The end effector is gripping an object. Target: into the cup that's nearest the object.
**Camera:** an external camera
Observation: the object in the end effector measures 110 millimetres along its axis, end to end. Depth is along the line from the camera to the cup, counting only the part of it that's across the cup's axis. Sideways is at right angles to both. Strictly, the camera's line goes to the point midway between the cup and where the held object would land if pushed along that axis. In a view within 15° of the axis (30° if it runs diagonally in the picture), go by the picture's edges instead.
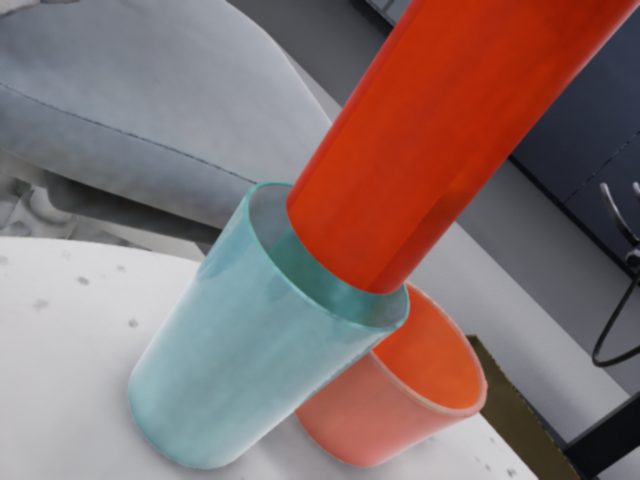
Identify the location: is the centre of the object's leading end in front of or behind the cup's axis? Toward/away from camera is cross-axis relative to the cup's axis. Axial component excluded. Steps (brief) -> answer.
Leading end at (342, 240), cup at (331, 251)
Gap along the axis ≈ 3.2 mm
Pushed straight in, it lands at (334, 249)
Its miss has a component of 3.3 px away from the viewer
Scale that way ≈ 1.89 px/mm
Offset = 3.3 / 1.89 = 1.7 mm
Answer: behind
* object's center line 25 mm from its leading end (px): (412, 163)
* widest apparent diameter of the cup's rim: 194 px
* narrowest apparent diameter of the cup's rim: 89 px
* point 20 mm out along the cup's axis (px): (384, 190)
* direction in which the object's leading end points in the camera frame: [-0.58, 0.67, 0.46]
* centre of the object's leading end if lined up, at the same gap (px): (339, 241)
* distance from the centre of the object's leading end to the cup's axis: 1.8 mm
